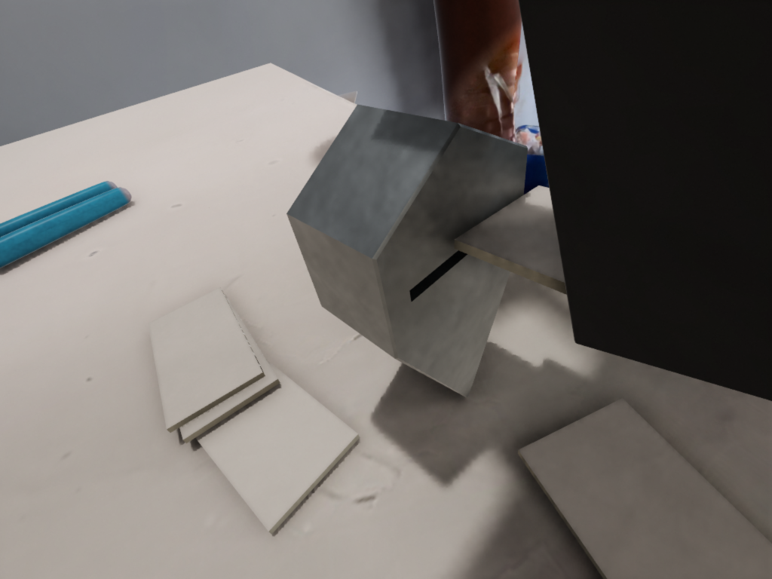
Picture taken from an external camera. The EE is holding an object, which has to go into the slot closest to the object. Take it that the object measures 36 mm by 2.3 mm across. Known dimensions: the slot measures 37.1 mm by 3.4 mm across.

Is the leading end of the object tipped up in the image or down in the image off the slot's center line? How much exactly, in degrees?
down, 1°

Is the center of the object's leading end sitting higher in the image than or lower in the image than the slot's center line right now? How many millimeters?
higher, 11 mm

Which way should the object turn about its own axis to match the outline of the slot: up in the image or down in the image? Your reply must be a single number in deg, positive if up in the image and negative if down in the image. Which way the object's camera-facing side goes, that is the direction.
-7

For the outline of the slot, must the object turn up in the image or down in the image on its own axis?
down

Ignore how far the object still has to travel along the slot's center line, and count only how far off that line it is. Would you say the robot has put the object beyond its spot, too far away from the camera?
Yes

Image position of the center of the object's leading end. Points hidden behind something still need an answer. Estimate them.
(500, 214)

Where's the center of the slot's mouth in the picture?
(464, 251)

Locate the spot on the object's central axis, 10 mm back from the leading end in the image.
(538, 226)

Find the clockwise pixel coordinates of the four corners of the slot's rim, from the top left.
(409, 290), (509, 208), (508, 219), (411, 302)

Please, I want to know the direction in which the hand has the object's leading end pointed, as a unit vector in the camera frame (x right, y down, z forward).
[-0.70, -0.39, 0.60]

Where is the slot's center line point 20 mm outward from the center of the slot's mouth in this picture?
(544, 285)

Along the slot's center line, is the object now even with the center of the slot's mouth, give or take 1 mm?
yes

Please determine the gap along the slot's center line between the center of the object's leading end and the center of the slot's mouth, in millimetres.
1 mm

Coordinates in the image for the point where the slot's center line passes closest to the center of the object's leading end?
(466, 252)

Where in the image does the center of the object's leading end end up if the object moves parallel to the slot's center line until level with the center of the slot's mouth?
(497, 213)
